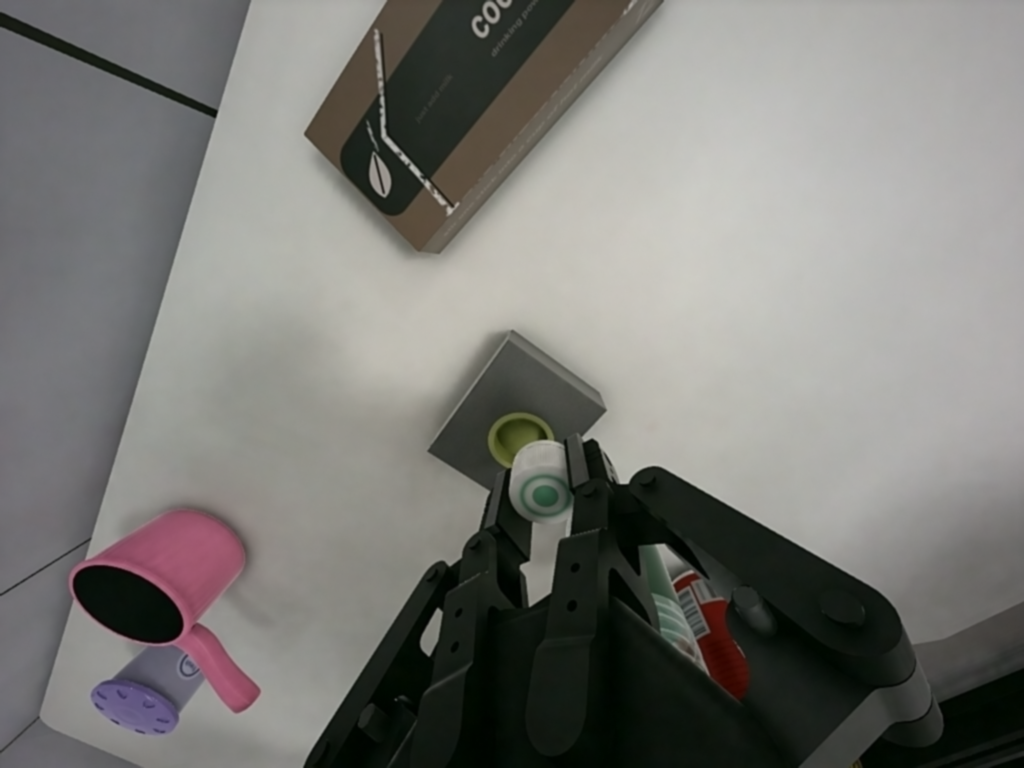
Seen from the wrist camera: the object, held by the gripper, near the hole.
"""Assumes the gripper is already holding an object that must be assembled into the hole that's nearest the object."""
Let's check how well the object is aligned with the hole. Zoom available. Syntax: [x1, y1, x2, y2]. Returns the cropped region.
[470, 350, 640, 520]
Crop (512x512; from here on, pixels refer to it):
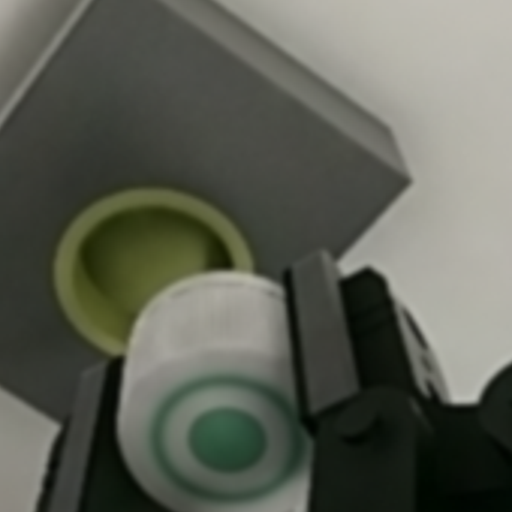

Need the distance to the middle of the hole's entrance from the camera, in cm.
20.0 cm

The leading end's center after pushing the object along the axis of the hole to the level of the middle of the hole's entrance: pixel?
(224, 232)

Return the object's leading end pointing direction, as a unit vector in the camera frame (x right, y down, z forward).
[0.09, -0.34, 0.94]

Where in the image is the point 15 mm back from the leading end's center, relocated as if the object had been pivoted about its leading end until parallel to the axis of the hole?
(227, 420)

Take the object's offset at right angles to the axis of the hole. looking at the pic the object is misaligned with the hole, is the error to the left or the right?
to the right

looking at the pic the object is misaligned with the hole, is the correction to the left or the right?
to the left

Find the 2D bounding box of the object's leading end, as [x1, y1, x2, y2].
[129, 270, 325, 437]

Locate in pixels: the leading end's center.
(226, 357)

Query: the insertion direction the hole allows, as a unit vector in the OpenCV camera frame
[0.08, -0.35, 0.93]

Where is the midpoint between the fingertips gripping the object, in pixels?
(235, 380)

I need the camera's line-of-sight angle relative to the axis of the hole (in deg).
31 degrees

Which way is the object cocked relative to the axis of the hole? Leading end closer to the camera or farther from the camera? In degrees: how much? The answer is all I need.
Farther, 1 degree

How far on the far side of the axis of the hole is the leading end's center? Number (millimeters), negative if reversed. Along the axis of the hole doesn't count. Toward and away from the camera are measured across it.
-11.2

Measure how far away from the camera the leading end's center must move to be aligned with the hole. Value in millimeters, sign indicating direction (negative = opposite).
11.2

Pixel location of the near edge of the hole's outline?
(156, 205)

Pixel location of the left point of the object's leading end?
(129, 349)

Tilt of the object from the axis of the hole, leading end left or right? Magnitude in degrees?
0 degrees

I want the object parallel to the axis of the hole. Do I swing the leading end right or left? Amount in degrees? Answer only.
0 degrees

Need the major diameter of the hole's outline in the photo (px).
165 px

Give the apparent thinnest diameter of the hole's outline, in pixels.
143 px

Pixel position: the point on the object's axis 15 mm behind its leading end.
(226, 419)

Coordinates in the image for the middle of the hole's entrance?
(153, 279)
